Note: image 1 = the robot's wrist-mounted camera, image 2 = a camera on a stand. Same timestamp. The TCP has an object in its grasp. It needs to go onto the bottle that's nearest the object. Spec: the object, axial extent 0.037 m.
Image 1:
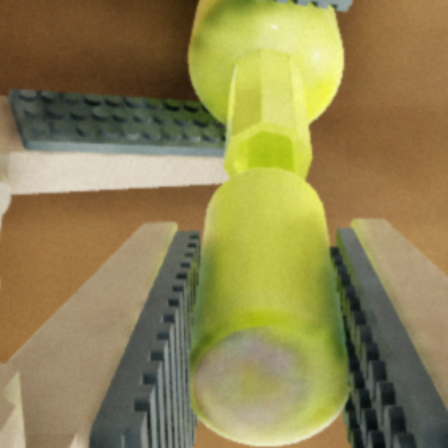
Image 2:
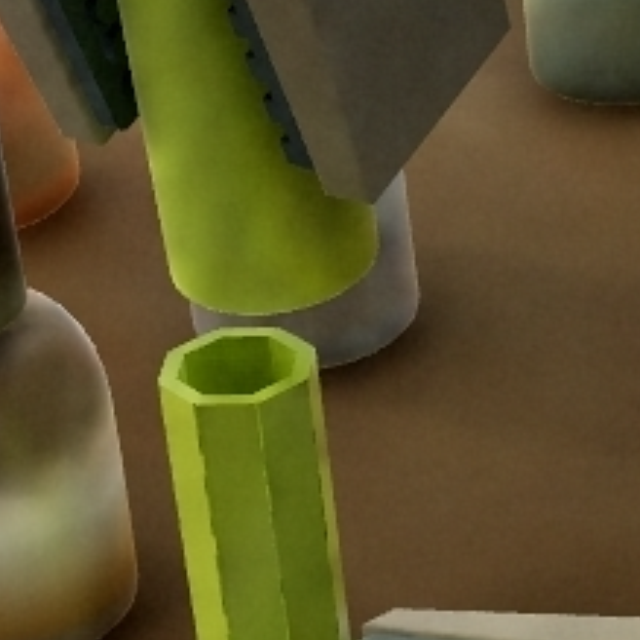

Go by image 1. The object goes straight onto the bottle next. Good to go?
Not yet. Swing the object's back end 2° to the far side, pivoting on its leading end. Move the object 6 mm to the near side. Then guide it straight on.
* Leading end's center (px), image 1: (265, 218)
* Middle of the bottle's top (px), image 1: (267, 161)
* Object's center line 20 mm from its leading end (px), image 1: (266, 296)
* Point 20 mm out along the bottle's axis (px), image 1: (269, 232)
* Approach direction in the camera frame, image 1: [-0.03, -0.49, 0.87]
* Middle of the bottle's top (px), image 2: (236, 364)
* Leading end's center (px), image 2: (275, 264)
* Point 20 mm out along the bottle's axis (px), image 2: (202, 141)
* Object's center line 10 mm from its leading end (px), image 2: (257, 155)
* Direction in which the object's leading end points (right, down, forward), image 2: [0.21, 0.84, 0.49]
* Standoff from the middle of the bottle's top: 6 mm
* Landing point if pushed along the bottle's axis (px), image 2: (284, 333)
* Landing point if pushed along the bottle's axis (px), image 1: (265, 197)
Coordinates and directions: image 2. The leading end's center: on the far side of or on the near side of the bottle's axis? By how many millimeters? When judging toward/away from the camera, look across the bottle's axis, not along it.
4 mm to the far side
